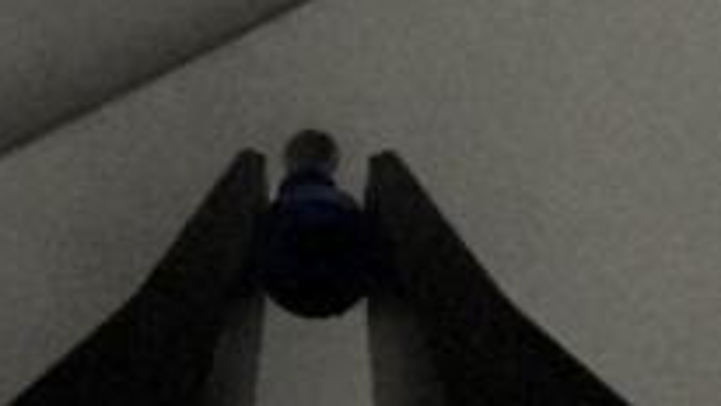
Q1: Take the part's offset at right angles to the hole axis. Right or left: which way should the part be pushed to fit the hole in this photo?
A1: It should be pushed to the right.
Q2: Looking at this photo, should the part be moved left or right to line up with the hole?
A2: It should be moved right.
